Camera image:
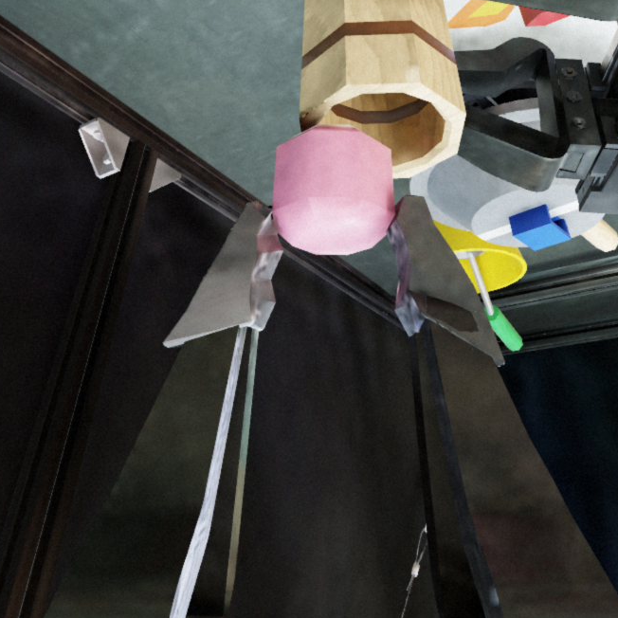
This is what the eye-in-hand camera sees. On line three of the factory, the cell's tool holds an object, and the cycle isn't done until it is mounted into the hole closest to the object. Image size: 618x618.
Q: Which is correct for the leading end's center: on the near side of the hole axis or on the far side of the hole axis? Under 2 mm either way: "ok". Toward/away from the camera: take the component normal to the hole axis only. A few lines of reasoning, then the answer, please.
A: Leading end at (333, 143), hole at (380, 137)
Gap along the axis ≈ 6.3 mm
Pushed straight in, it lands at (332, 123)
Its miss has a component of 15.8 px to the near side
Scale that way ≈ 2.31 px/mm
Offset = 15.8 / 2.31 = 6.8 mm
=> Near side
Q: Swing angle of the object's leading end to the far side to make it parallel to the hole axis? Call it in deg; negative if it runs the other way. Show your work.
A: Leading end at (333, 143)
20 mm back along its center line: (332, 219)
If it were straight, that would be at (333, 216)
The difference has a component of 4.4 px to the far side
At about 2.14 px/mm, that's 4.4 / 2.14 = 2.1 mm
Its rear end leans asin(2.1 / 20) = 6° that way, so its leading end points to the near side
=> 6
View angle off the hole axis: 54 degrees
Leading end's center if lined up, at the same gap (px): (382, 157)
